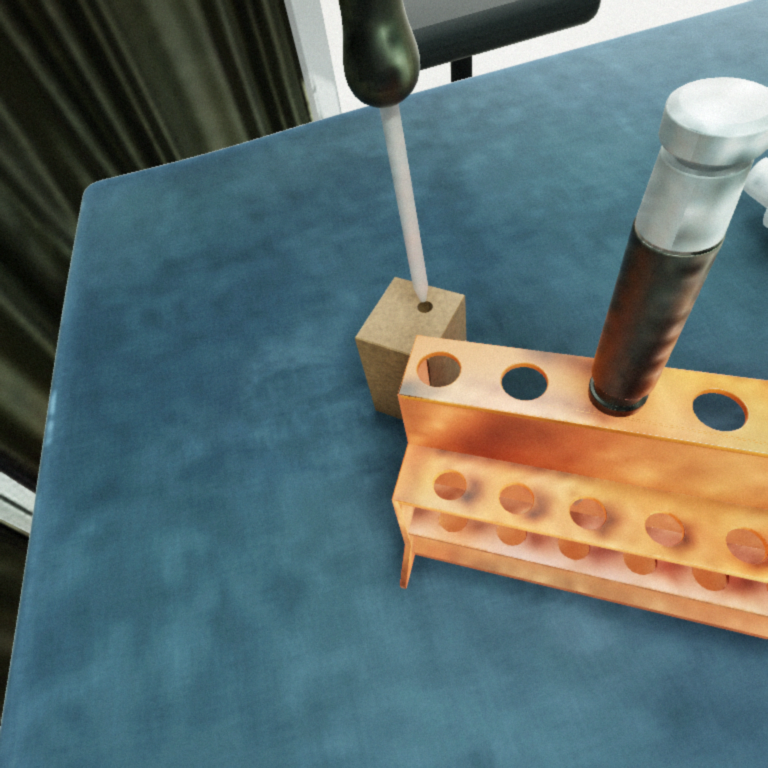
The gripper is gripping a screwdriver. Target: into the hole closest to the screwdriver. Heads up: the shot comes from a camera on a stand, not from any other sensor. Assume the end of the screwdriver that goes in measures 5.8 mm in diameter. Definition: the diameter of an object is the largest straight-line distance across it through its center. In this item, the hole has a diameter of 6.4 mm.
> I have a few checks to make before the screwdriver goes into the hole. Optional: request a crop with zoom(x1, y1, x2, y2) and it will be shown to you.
zoom(380, 230, 480, 330)
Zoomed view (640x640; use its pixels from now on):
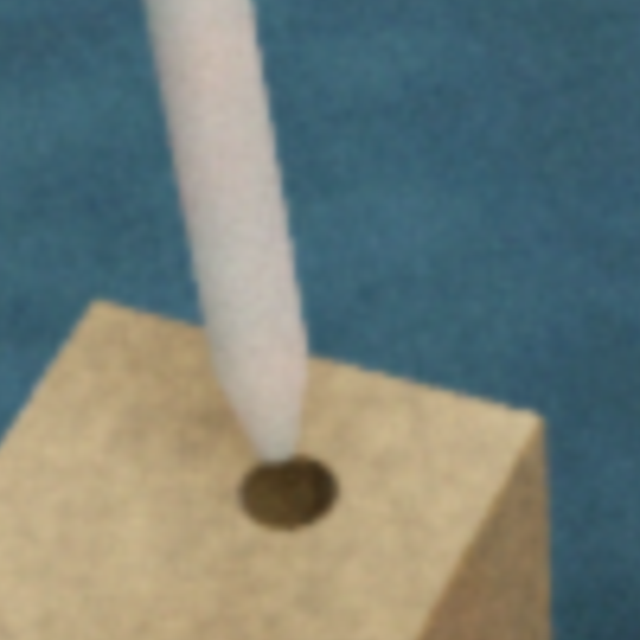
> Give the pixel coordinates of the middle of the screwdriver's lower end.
(275, 448)
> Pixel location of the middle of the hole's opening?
(288, 492)
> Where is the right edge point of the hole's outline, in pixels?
(339, 486)
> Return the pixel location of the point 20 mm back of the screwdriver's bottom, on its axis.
(230, 189)
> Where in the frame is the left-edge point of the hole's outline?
(237, 499)
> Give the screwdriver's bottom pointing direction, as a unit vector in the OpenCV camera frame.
[0.19, 0.63, 0.75]
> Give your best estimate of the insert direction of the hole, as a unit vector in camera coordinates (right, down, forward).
[0.14, 0.57, 0.81]
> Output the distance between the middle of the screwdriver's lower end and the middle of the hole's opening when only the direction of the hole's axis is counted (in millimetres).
4
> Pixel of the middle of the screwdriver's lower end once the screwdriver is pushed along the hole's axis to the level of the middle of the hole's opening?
(281, 492)
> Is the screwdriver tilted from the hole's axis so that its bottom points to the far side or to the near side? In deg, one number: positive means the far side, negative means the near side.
-5
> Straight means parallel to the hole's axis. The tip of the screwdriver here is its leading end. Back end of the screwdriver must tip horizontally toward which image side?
Right
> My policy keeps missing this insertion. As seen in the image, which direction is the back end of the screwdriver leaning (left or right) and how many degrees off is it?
Left, 2 degrees
